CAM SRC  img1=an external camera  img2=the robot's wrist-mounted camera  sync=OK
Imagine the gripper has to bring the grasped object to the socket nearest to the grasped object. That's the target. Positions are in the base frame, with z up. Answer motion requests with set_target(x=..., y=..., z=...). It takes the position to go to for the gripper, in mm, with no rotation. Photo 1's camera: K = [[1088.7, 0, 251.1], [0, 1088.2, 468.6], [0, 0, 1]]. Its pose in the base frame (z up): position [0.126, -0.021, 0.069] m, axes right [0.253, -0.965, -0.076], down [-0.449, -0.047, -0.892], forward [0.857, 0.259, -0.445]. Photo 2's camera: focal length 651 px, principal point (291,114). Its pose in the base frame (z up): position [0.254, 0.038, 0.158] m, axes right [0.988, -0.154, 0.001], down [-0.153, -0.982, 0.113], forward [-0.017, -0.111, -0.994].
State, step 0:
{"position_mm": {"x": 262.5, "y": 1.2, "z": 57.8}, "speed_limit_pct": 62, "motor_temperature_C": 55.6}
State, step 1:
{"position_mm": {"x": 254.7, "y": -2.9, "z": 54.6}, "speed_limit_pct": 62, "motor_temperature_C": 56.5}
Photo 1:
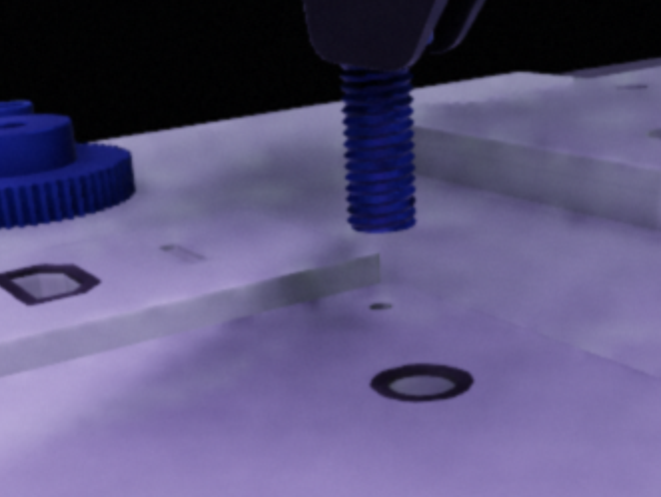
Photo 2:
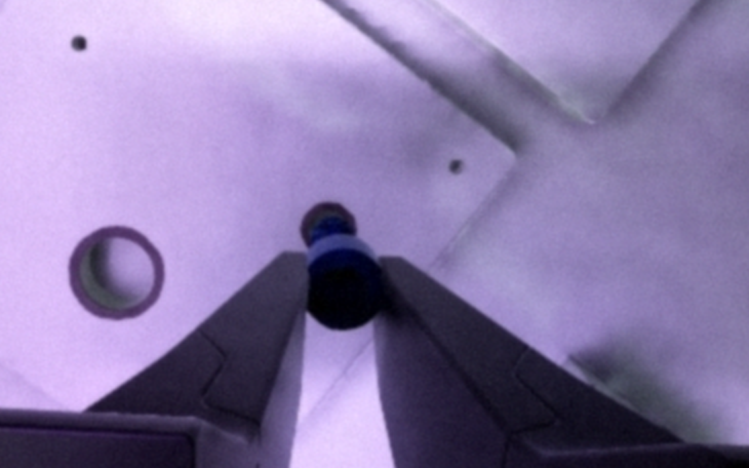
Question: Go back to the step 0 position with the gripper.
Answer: set_target(x=262.5, y=1.2, z=57.8)

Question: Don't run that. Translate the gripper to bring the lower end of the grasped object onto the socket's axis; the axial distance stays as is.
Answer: set_target(x=254.3, y=-7.6, z=54.6)
